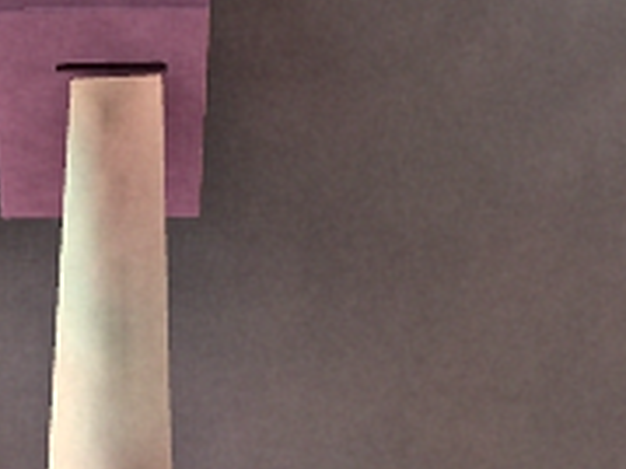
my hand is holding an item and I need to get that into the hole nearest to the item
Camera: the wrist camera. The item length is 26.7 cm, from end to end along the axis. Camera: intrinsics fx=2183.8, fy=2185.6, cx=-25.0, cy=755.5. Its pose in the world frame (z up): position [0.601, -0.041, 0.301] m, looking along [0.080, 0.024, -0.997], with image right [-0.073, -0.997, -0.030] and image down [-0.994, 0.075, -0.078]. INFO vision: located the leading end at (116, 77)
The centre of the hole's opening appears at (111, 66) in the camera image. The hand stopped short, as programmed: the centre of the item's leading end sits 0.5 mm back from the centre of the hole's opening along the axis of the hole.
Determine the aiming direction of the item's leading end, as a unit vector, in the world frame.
[0.96, -0.09, -0.28]
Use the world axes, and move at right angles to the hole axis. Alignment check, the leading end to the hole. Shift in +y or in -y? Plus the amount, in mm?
+y, 0.7 mm
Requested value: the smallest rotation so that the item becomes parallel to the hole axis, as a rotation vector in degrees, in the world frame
[0, 5, 0]
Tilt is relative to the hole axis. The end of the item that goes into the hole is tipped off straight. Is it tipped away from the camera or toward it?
toward
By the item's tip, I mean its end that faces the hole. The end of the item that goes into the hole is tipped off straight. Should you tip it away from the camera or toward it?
away
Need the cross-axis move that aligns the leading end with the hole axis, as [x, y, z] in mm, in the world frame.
[0.6, 0.7, 1.4]
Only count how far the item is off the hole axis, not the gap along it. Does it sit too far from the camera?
Yes.
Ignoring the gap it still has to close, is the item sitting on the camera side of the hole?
No
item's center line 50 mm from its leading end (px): (114, 409)
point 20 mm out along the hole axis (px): (109, 185)
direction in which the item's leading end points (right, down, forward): [0.03, -0.93, 0.35]
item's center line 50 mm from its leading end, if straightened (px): (112, 389)
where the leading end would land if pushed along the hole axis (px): (116, 74)
